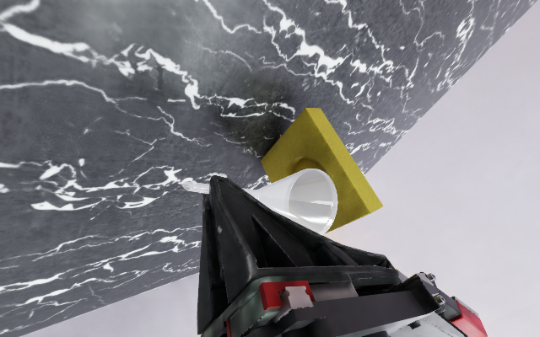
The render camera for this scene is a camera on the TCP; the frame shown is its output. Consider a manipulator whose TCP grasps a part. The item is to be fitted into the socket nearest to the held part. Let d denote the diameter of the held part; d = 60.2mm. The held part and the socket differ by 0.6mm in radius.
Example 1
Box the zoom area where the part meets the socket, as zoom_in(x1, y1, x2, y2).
zoom_in(170, 67, 440, 337)
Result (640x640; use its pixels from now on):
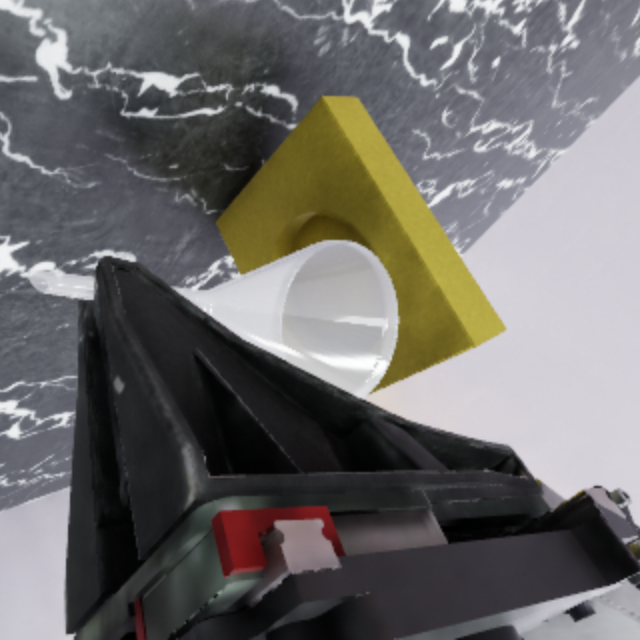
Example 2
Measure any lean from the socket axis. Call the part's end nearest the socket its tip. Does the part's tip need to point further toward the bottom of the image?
No
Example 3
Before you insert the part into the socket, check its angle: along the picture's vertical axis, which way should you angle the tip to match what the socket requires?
Up
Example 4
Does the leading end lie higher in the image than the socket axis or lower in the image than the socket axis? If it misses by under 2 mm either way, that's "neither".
Lower
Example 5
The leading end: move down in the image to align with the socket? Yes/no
No
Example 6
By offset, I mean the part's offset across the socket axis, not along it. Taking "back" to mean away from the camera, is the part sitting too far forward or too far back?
too far forward
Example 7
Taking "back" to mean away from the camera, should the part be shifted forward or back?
back
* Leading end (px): (332, 321)
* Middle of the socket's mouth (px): (322, 287)
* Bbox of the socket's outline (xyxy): [270, 211, 387, 362]
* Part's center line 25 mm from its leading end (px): (279, 314)
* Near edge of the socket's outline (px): (381, 266)
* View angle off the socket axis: 44°
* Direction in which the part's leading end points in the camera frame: [0.82, 0.18, 0.54]
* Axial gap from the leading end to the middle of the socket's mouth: 11.4 mm
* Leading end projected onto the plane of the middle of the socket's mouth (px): (351, 314)
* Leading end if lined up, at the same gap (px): (302, 293)
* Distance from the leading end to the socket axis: 16.6 mm
